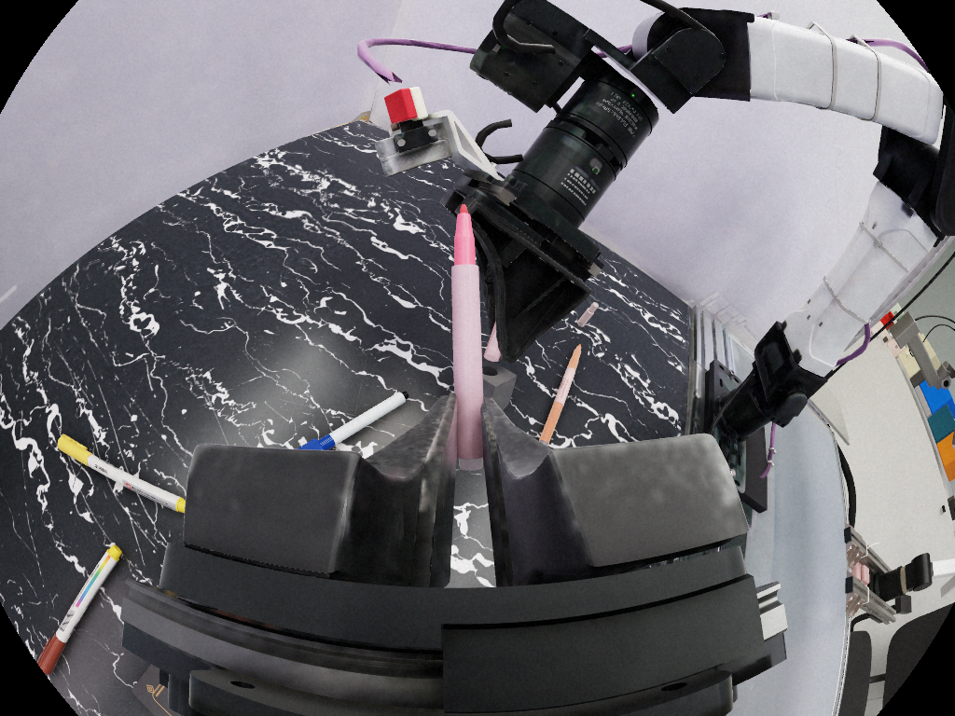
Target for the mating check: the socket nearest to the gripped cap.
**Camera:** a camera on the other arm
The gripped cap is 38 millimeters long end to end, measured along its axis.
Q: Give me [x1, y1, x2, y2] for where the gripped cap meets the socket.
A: [430, 300, 530, 400]
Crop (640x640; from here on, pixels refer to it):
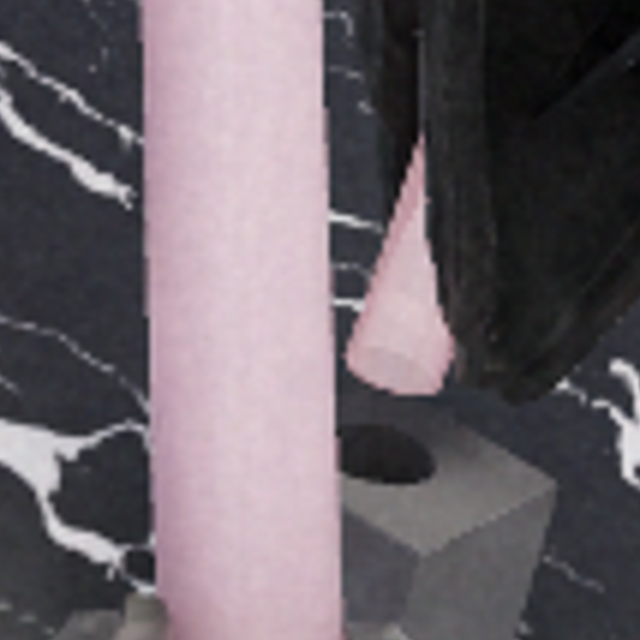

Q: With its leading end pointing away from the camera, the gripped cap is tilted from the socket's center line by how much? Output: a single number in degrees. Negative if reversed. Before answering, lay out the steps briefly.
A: If it were straight, the gripped cap would be seen about 62° from end-on
It's seen about 65° from end-on
Its back end leans 65 - 62 = 3° away from the camera, so its leading end points towards the camera
=> -3

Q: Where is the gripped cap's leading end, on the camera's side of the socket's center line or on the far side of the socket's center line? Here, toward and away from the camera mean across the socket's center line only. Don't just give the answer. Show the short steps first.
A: Leading end at [392, 369], socket at [378, 454]
Gap along the axis ≈ 8.0 mm
Pushed straight in, it lands at [378, 427]
Its miss has a component of 26.1 px away from the camera
Scale that way ≈ 4.24 px/mm
Offset = 26.1 / 4.24 = 6.2 mm
=> Far side
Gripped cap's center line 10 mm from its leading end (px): [419, 296]
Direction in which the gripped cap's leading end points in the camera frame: [-0.30, 0.85, 0.43]
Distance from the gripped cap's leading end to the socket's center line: 6.2 mm
